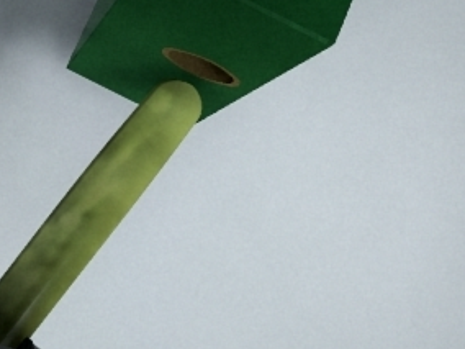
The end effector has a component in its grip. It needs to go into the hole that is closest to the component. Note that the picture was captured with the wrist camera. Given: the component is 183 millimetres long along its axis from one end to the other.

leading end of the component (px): (187, 88)
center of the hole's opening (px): (200, 67)
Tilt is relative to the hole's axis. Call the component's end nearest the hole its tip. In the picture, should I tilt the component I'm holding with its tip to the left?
Yes
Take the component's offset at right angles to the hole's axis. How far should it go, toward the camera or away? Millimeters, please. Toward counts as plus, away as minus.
+6.8 mm
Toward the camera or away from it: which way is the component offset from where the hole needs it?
Away
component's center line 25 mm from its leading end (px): (123, 170)
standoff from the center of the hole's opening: 2.9 mm
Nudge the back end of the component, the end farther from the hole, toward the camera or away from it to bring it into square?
Toward the camera
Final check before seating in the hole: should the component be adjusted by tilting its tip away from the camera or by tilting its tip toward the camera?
It should be adjusted by tilting its tip 2.1° away from the camera.
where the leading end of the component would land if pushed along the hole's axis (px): (192, 77)
